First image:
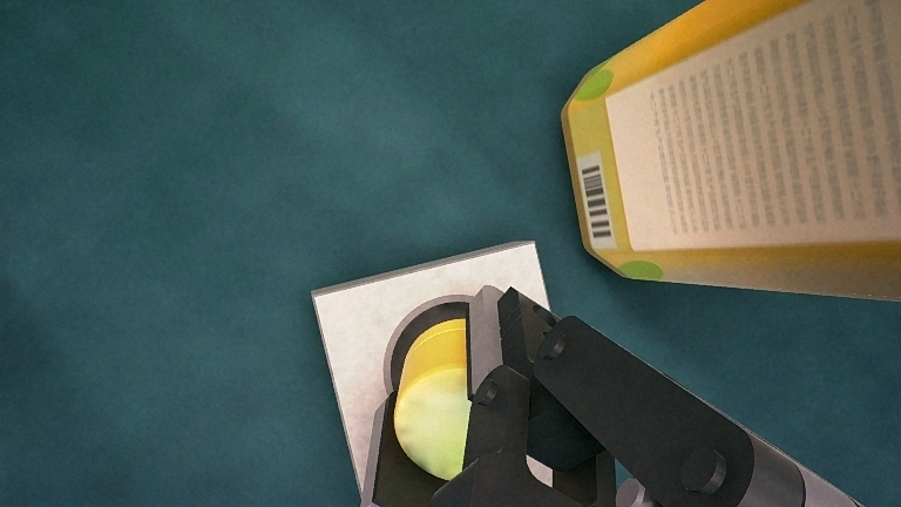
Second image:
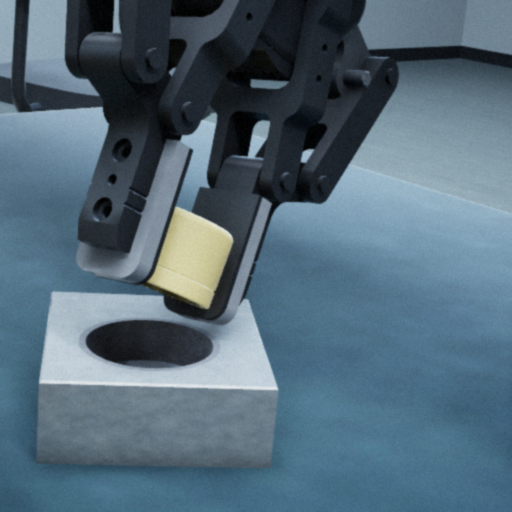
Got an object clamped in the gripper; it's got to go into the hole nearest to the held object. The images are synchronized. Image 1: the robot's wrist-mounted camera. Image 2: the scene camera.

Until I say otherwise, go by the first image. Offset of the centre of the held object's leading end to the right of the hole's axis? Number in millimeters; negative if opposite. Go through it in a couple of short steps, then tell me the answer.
Leading end at (469, 376), hole at (457, 368)
Gap along the axis ≈ 16.5 mm
Pushed straight in, it lands at (456, 366)
Its miss has a component of 0.5 px to the left
Scale that way ≈ 3.75 px/mm
Offset = 0.5 / 3.75 = 0.1 mm
=> -0.1

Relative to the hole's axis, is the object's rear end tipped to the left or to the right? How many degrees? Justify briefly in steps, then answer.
Leading end at (469, 376)
20 mm back along its center line: (463, 426)
If it were straight, that would be at (488, 390)
The difference has a component of 22.6 px to the left
At about 4.49 px/mm, that's 22.6 / 4.49 = 5.0 mm
Its rear end leans asin(5.0 / 20) = 14° that way, so its leading end points to the right
=> Left, 14 degrees

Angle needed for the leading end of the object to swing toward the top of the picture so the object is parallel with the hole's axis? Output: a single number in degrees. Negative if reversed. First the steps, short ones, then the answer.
Leading end at (469, 376)
20 mm back along its center line: (463, 426)
If it were straight, that would be at (488, 390)
The difference has a component of 37.2 px toward the bottom of the picture
At about 4.58 px/mm, that's 37.2 / 4.58 = 8.1 mm
Its rear end leans asin(8.1 / 20) = 24° that way, so its leading end points toward the top of the picture
=> -24

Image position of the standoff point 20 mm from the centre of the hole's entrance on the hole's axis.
(472, 381)

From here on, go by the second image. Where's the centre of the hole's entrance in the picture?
(149, 342)

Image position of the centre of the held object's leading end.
(153, 287)

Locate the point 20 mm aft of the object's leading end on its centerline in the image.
(181, 219)

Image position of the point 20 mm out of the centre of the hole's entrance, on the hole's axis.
(154, 274)

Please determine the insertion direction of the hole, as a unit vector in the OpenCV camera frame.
[-0.09, 0.95, 0.30]

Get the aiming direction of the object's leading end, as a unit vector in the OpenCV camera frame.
[-0.37, 0.92, -0.10]

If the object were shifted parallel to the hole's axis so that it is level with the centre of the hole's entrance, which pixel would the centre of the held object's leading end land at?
(149, 343)

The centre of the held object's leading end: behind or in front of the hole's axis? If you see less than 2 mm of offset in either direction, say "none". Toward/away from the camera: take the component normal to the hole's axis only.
none

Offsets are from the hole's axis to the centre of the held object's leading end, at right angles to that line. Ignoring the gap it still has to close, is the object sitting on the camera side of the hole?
Yes

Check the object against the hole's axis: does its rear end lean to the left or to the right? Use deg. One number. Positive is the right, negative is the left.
19

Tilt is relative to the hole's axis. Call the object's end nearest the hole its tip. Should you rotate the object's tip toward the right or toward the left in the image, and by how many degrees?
Toward the right, 19°
